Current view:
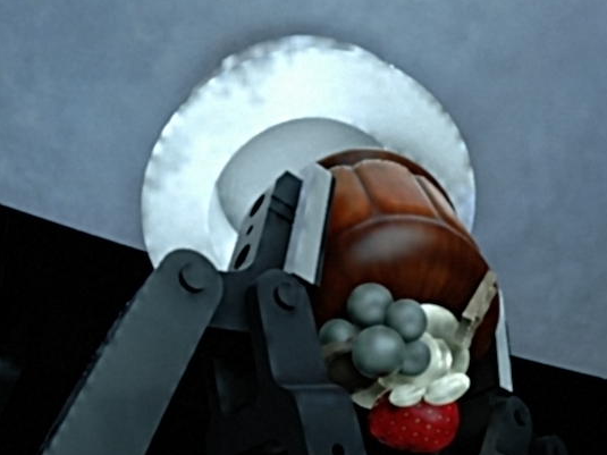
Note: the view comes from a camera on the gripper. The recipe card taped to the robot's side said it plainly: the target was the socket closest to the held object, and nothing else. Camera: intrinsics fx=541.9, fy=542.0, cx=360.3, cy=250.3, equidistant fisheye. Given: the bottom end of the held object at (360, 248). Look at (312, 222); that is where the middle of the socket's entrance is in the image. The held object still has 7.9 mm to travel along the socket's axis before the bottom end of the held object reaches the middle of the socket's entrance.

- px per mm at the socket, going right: 3.2

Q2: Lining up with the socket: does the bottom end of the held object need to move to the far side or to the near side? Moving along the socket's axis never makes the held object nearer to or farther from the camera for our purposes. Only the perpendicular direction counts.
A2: near side

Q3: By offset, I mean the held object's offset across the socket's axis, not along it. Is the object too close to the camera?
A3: No.

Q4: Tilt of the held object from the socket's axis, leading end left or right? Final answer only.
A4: left

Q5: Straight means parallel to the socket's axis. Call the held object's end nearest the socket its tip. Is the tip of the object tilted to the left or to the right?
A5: The tip is tilted to the left.
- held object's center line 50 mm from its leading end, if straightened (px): (397, 347)
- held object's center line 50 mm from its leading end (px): (408, 338)
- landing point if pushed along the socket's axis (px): (356, 237)

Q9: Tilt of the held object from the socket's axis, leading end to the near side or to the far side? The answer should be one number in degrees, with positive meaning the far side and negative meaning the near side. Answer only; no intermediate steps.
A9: 2

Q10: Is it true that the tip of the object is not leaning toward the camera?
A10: Yes
